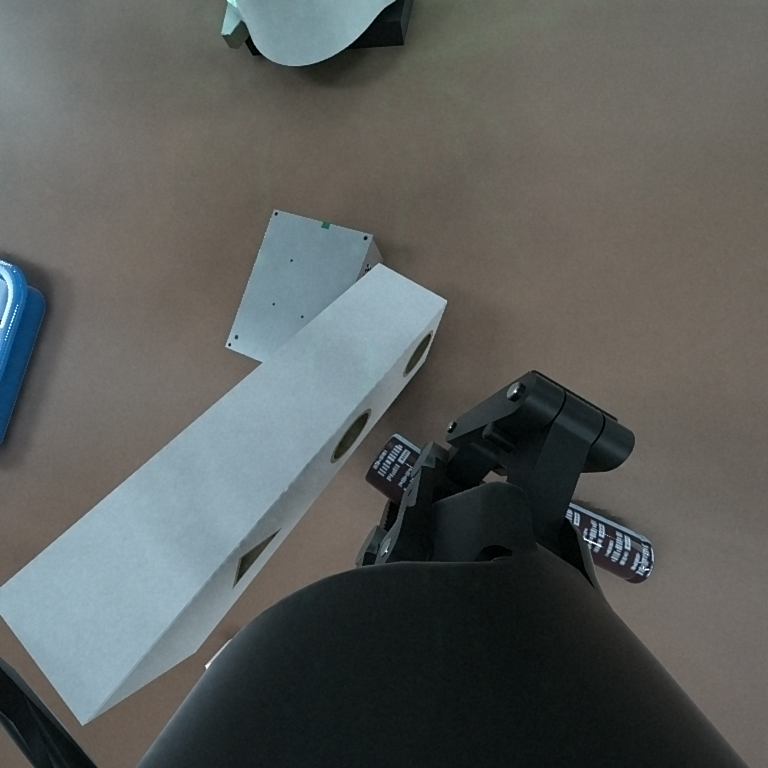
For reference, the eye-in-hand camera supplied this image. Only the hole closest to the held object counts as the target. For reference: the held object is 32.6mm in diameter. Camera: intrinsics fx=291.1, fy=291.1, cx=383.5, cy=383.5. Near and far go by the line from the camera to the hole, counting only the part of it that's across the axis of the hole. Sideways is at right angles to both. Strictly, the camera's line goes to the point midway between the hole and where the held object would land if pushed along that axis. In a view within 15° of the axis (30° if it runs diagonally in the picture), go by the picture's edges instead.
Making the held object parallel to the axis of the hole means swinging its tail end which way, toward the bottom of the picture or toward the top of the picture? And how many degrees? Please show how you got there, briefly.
Leading end at [380, 456]
20 mm back along its center line: [408, 476]
If it were straight, that would be at [408, 476]
The difference has a component of 0.2 px toward the top of the picture
At about 1.79 px/mm, that's 0.2 / 1.79 = 0.1 mm
Its tail end leans asin(0.1 / 20) = 0° that way
Answer: 0°
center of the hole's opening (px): [351, 435]
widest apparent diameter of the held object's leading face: 56 px
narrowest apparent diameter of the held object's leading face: 6 px
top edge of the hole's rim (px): [368, 413]
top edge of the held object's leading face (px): [395, 433]
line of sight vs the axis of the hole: 78°
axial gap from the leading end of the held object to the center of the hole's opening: 21.6 mm
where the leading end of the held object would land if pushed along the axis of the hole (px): [351, 434]
